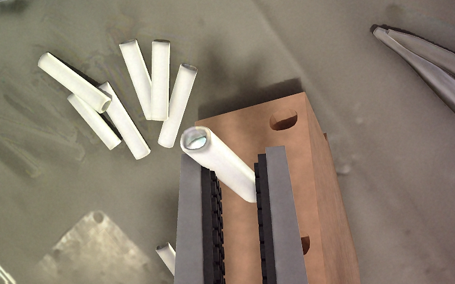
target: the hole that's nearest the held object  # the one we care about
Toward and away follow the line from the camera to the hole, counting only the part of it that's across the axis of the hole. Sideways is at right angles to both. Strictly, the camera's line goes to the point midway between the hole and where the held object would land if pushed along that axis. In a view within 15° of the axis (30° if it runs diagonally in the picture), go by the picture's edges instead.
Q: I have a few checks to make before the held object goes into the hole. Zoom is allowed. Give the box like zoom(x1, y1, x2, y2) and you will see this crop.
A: zoom(170, 44, 410, 284)
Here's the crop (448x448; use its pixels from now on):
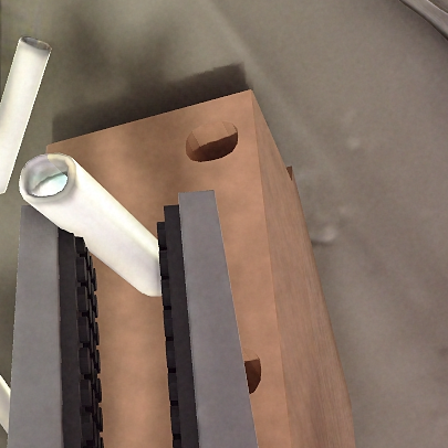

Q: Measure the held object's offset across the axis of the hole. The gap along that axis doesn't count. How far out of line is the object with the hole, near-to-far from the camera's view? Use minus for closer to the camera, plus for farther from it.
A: +4.0 mm

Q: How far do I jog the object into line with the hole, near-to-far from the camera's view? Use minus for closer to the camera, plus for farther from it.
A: -4.0 mm

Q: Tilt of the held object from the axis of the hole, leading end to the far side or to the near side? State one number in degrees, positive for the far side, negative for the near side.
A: 13
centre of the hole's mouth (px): (229, 373)
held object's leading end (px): (160, 276)
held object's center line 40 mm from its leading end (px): (47, 177)
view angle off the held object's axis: 26 degrees
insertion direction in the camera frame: [0.38, 0.58, 0.72]
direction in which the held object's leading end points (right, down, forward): [0.37, 0.37, 0.85]
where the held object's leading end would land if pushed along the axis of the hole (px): (215, 358)
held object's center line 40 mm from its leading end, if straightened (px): (46, 107)
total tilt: 15 degrees
